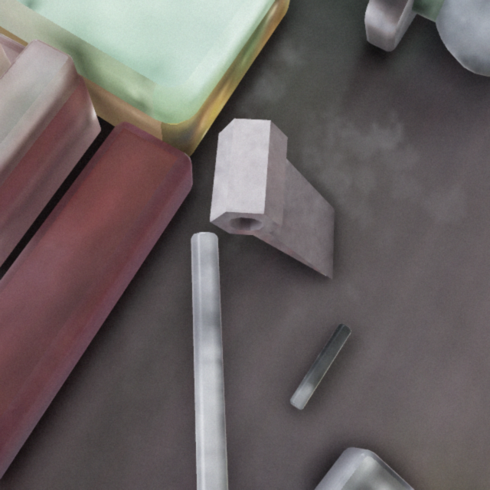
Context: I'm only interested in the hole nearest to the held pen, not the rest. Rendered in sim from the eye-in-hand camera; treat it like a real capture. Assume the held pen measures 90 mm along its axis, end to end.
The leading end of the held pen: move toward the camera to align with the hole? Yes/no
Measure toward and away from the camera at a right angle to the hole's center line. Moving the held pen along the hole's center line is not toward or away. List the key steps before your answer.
Leading end at (204, 235), hole at (245, 224)
Gap along the axis ≈ 4.8 mm
Pushed straight in, it lands at (206, 216)
Its miss has a component of 3.7 px toward the camera
Scale that way ≈ 1.43 px/mm
Offset = 3.7 / 1.43 = 2.6 mm
=> No
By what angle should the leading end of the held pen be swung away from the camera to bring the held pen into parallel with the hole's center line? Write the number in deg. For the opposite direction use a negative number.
-1
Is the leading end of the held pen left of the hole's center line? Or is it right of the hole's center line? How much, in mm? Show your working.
Leading end at (204, 235), hole at (245, 224)
Gap along the axis ≈ 4.8 mm
Pushed straight in, it lands at (206, 216)
Its miss has a component of 40.0 px left
Scale that way ≈ 4.04 px/mm
Offset = 40.0 / 4.04 = 9.9 mm
=> Left, 9.9 mm
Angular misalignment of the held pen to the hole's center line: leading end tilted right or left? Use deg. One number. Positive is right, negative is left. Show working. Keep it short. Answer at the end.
Leading end at (204, 235)
50 mm back along its center line: (211, 456)
If it were straight, that would be at (180, 455)
The difference has a component of 30.8 px right
At about 4.71 px/mm, that's 30.8 / 4.71 = 6.5 mm
Its back end leans asin(6.5 / 50) = 7° that way, so its leading end points left
=> -7
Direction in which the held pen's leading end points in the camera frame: [-0.06, -0.94, 0.33]
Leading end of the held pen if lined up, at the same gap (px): (244, 242)
